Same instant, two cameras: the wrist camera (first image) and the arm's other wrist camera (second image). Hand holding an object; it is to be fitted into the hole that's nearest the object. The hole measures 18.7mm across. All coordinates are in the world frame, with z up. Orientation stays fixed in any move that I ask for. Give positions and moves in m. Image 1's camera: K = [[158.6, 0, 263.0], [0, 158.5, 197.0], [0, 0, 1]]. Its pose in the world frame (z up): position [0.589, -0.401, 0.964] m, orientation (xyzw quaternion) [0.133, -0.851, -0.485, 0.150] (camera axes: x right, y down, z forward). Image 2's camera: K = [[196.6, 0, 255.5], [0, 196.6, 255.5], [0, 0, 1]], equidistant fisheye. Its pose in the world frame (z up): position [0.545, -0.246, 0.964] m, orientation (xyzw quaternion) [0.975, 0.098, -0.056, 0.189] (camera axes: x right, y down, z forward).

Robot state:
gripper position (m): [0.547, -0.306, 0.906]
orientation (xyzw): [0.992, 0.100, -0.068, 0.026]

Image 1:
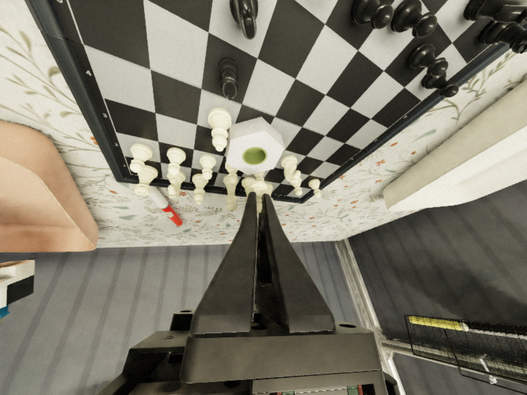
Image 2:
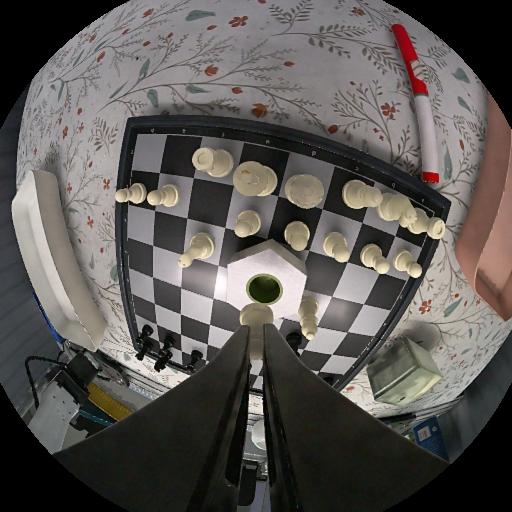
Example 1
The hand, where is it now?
[0.547, -0.306, 0.906]
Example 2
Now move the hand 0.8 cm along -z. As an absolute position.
[0.547, -0.306, 0.898]
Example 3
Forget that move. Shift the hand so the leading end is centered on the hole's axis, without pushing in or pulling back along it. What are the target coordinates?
[0.548, -0.310, 0.906]
